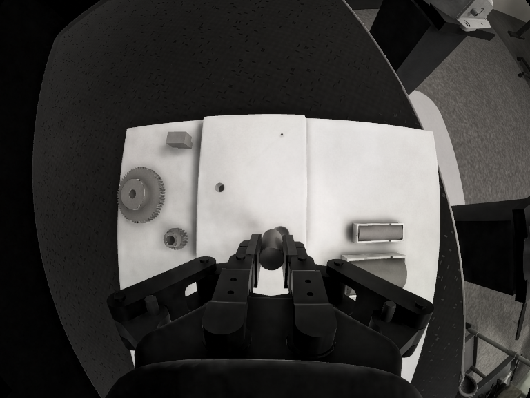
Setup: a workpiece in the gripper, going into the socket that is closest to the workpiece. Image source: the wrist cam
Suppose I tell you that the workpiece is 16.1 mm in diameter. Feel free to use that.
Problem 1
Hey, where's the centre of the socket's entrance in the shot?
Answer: (280, 235)

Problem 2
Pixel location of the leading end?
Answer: (272, 238)

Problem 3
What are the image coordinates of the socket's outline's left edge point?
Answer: (271, 235)

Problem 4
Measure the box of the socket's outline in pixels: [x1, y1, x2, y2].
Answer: [271, 226, 289, 244]

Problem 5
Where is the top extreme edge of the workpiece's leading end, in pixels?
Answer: (272, 229)

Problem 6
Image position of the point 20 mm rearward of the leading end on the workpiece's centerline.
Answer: (271, 245)

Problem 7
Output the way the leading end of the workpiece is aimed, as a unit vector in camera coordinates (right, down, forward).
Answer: [0.04, -0.09, 0.99]

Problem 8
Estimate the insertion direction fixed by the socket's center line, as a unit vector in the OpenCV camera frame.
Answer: [0.06, 0.08, 1.00]

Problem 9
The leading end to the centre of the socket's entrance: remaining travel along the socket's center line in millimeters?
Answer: Unclear from nearly end-on: probably 10 to 32 mm. A look from the side would settle it.

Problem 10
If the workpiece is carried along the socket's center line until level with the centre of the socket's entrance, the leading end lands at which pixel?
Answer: (272, 236)

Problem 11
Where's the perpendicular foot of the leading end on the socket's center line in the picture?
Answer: (280, 237)

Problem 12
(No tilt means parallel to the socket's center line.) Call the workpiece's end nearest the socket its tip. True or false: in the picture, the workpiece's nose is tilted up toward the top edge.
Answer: True

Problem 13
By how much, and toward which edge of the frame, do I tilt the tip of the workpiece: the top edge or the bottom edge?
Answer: 10° toward the bottom edge

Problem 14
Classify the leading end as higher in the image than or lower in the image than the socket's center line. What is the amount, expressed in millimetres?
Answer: lower, 1 mm

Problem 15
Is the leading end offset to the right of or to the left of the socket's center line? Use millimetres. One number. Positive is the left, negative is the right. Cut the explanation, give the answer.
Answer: 7

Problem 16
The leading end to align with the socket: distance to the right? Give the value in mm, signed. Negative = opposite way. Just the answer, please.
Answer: 7
